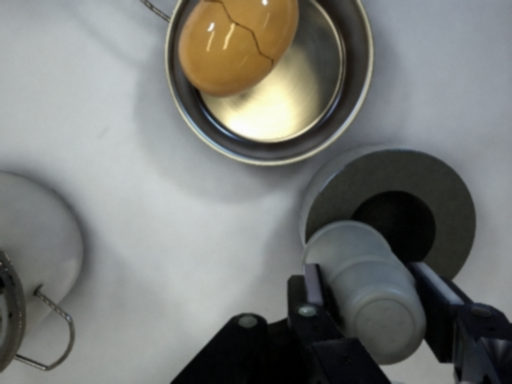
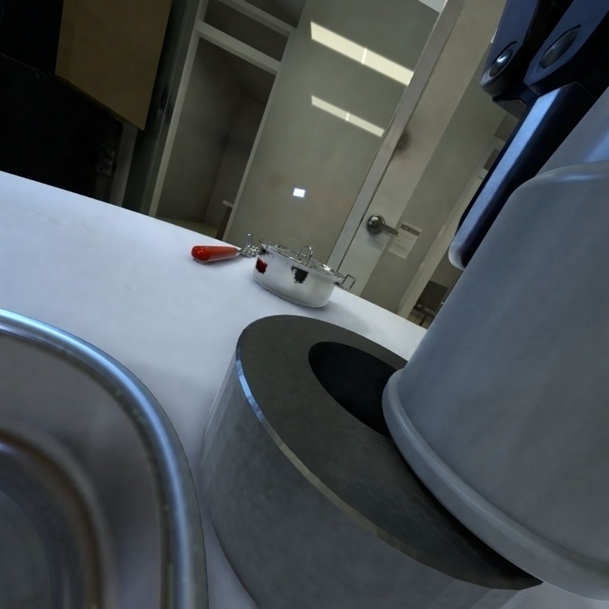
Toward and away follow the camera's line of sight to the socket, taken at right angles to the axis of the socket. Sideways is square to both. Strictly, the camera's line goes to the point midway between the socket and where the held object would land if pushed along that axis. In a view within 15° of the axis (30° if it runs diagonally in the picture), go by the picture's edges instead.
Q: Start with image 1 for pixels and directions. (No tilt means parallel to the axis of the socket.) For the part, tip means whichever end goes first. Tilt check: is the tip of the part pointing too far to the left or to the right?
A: right

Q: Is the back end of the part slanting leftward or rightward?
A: It slants leftward.

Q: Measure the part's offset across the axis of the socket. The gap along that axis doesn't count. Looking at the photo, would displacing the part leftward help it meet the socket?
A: No

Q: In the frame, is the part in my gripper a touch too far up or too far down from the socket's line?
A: down

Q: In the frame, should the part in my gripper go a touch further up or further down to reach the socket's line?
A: up

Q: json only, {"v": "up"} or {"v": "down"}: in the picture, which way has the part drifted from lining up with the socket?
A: {"v": "down"}

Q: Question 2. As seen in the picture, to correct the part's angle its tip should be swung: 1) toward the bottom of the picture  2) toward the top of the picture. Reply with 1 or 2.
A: 2

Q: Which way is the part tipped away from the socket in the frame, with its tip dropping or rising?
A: dropping
